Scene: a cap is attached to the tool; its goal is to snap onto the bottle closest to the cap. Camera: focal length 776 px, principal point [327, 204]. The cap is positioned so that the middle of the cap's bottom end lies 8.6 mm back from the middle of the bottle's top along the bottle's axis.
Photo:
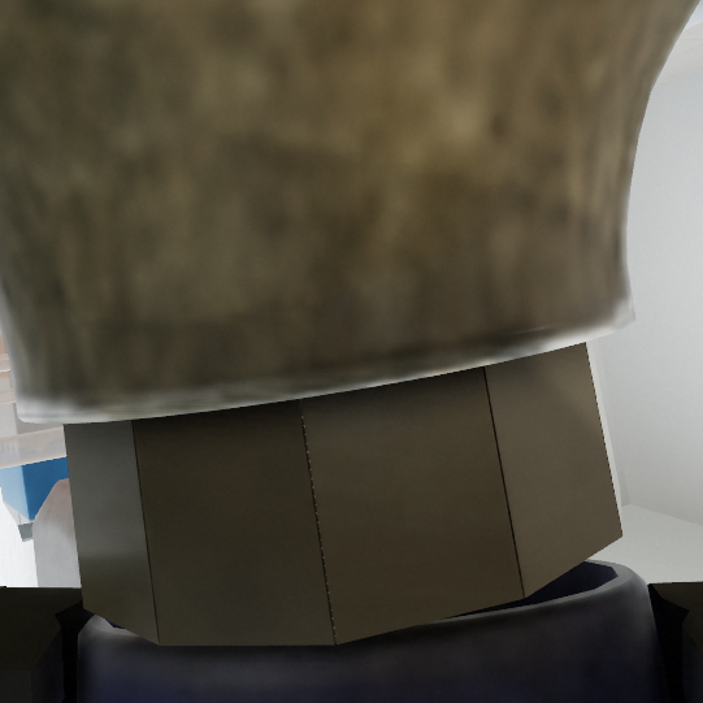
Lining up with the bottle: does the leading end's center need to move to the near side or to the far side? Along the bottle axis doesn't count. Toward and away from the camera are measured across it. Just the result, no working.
near side

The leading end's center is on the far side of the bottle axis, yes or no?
yes

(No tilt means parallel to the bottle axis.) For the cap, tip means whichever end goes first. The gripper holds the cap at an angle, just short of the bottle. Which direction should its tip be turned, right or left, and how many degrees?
Left, 3.9 degrees

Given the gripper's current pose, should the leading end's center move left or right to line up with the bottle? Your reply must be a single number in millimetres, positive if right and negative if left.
0.4

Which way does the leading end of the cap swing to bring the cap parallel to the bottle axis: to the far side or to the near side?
near side

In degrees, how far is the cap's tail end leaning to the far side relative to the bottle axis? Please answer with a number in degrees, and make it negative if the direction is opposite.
-13.5
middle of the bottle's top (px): [355, 525]
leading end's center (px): [360, 587]
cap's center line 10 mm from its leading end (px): [370, 696]
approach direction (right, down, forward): [-0.15, -0.98, 0.12]
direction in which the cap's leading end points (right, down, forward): [-0.08, -0.93, 0.35]
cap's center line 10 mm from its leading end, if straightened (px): [375, 686]
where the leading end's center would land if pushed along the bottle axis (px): [347, 504]
